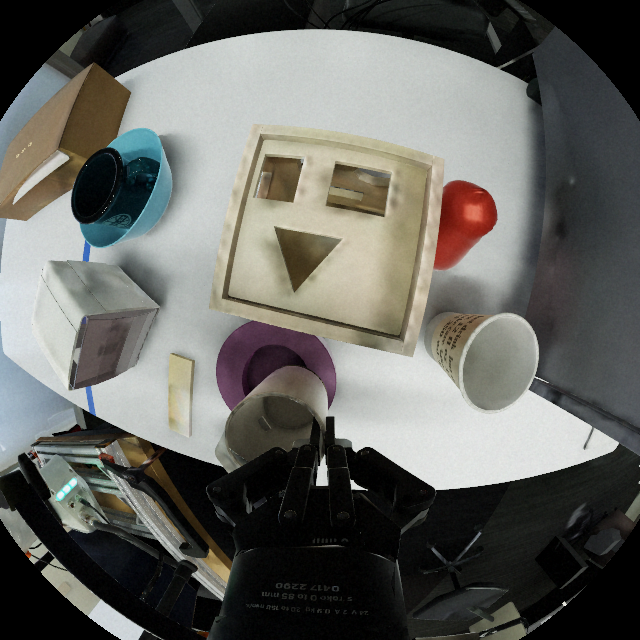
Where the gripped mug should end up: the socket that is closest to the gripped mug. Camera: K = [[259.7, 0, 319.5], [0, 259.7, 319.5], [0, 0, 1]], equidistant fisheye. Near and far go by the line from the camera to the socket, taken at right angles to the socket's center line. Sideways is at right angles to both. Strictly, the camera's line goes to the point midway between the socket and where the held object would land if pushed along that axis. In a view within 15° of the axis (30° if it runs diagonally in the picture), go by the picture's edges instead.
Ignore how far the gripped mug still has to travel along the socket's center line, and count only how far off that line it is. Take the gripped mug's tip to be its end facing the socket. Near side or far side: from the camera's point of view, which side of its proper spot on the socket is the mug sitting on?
Far side

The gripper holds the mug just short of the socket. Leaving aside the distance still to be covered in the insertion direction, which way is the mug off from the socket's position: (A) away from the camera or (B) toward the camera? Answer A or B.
A

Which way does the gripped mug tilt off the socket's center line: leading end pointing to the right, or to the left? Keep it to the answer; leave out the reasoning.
right

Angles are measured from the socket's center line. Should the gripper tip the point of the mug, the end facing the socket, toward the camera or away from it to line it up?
Toward the camera
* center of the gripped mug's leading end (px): (292,399)
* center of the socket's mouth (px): (272,381)
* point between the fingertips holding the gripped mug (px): (324,426)
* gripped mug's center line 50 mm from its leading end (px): (283,415)
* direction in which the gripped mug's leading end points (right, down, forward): [0.06, -0.01, 1.00]

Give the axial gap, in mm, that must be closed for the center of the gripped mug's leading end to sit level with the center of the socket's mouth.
Can't tell exactly at this size: probably 0 to 17 mm. A closer look would settle it.
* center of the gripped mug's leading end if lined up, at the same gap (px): (271,382)
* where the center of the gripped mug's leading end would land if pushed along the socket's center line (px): (292,397)
